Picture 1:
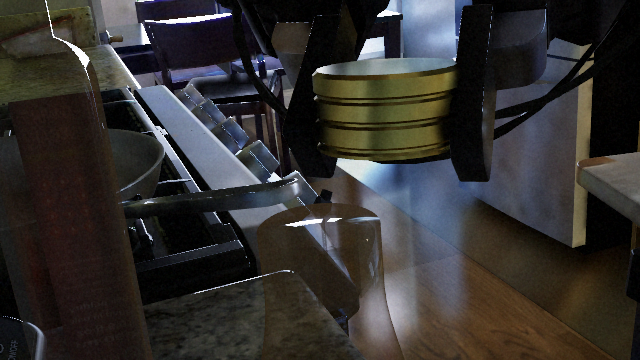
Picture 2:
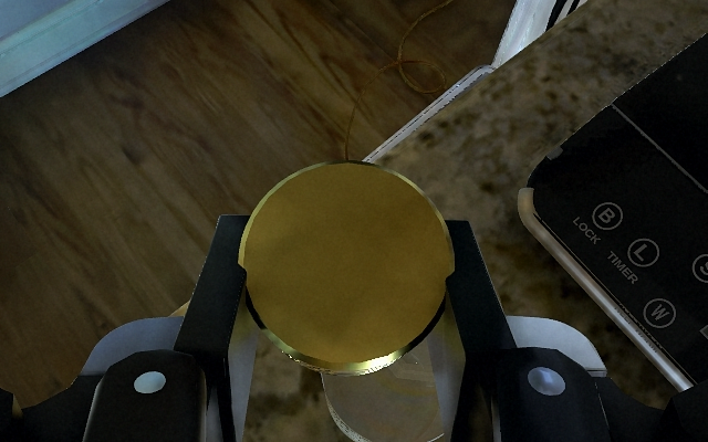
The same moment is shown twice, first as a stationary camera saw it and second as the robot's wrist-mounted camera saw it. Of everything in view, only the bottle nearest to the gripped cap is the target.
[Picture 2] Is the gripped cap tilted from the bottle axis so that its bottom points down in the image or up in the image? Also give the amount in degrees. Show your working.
Bottom at (345, 281)
10 mm back along its center line: (346, 269)
If it were straight, that would be at (345, 265)
The difference has a component of 4.6 px down in the image
At about 5.55 px/mm, that's 4.6 / 5.55 = 0.8 mm
Its top leans asin(0.8 / 10) = 5° that way, so its bottom points up in the image
Final answer: 5 degrees up
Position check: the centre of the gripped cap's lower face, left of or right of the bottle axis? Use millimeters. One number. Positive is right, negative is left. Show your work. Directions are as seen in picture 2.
Bottom at (345, 281), bottle at (432, 311)
Gap along the axis ≈ 22.8 mm
Pushed straight on, it lands at (344, 310)
Its miss has a component of 88.3 px left
Scale that way ≈ 4.41 px/mm
Offset = 88.3 / 4.41 = 20.0 mm
Final answer: -20.0
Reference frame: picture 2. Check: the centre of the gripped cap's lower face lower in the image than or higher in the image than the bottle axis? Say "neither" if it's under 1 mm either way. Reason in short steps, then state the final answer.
Bottom at (345, 281), bottle at (432, 311)
Gap along the axis ≈ 22.8 mm
Pushed straight on, it lands at (344, 310)
Its miss has a component of 0.1 px up in the image
Scale that way ≈ 4.34 px/mm
Offset = 0.1 / 4.34 = 0.0 mm
Final answer: neither
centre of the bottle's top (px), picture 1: (318, 226)
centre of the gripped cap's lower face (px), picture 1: (389, 143)
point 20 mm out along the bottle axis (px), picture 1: (311, 153)
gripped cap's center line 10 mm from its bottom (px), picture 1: (387, 102)
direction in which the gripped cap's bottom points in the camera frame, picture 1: [0.06, 0.96, 0.26]
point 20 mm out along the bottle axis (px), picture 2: (448, 286)
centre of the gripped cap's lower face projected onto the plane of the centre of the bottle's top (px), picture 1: (393, 231)
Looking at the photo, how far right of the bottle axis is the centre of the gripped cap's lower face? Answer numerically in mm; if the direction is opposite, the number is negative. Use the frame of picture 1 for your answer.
19.0
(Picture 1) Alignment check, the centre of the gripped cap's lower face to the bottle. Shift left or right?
left
